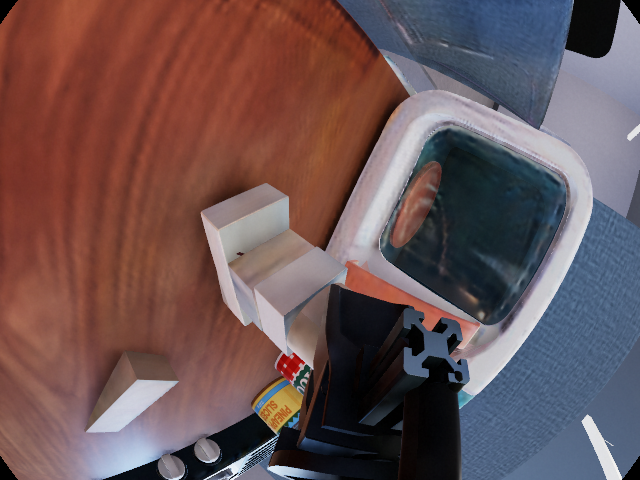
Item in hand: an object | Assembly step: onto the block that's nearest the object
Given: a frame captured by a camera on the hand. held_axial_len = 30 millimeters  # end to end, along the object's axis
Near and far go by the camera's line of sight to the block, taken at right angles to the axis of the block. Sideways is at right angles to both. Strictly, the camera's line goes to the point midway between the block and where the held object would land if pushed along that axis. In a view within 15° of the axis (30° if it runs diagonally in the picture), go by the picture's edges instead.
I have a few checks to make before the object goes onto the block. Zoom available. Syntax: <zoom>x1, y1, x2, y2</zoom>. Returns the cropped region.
<zoom>210, 220, 410, 420</zoom>
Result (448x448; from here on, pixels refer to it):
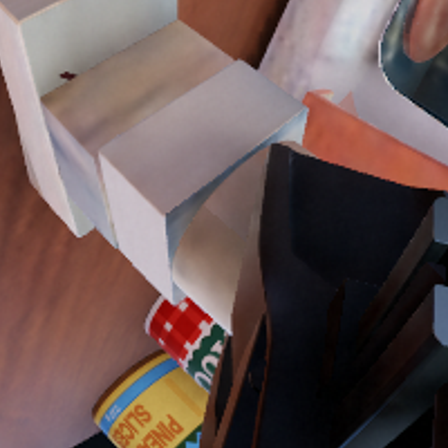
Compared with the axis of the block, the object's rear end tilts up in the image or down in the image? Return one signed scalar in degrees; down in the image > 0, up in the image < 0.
-1
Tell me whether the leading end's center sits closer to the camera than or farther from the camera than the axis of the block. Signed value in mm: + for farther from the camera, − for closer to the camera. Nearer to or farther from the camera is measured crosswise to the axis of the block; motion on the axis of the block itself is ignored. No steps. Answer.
-2.5
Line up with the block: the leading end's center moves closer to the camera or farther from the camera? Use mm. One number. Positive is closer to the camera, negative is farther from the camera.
-2.5
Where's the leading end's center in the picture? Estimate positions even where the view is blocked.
(239, 215)
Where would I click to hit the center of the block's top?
(238, 215)
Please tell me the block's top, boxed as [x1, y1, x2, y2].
[164, 105, 311, 308]
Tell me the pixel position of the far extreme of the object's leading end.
(260, 233)
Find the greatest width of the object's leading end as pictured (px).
186 px
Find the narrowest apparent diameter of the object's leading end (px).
63 px
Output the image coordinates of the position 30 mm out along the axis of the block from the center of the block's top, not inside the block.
(383, 334)
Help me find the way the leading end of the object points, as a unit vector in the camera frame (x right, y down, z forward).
[-0.72, -0.49, 0.49]
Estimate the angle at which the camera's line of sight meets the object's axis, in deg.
70°
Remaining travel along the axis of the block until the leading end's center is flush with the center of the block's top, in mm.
1.1 mm
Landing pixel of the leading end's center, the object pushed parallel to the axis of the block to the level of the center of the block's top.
(234, 211)
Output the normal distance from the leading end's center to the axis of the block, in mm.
2.5 mm
